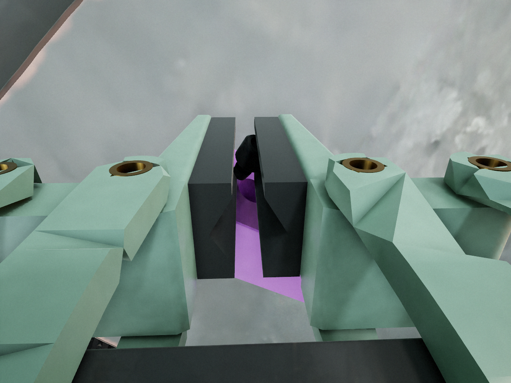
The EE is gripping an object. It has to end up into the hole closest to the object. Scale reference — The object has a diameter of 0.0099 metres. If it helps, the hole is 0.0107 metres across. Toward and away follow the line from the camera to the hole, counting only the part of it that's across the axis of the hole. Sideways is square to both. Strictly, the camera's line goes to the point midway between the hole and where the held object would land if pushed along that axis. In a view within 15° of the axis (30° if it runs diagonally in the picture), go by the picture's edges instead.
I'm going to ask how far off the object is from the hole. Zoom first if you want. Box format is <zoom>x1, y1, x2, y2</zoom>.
<zoom>160, 110, 290, 240</zoom>
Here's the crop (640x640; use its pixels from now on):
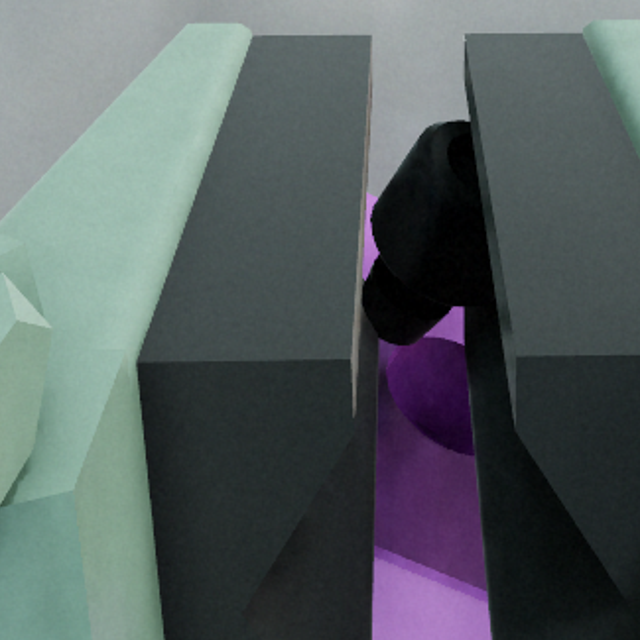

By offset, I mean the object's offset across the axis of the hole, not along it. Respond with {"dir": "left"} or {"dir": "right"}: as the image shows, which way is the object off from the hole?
{"dir": "left"}

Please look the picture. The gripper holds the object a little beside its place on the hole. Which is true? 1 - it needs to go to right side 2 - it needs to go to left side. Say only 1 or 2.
1

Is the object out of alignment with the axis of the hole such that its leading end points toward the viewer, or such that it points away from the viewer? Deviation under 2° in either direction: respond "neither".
neither

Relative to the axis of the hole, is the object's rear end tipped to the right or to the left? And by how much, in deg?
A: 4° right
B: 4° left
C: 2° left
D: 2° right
D

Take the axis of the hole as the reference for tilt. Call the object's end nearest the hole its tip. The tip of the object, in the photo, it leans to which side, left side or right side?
left
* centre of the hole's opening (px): [456, 395]
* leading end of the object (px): [387, 319]
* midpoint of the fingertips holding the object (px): [420, 204]
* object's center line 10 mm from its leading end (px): [460, 219]
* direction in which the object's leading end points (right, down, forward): [-0.49, 0.60, 0.63]
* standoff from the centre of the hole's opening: 0.0034 m
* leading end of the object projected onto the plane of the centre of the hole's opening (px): [366, 352]
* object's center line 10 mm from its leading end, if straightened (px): [455, 215]
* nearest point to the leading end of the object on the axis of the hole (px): [479, 364]
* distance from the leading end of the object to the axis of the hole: 0.0070 m
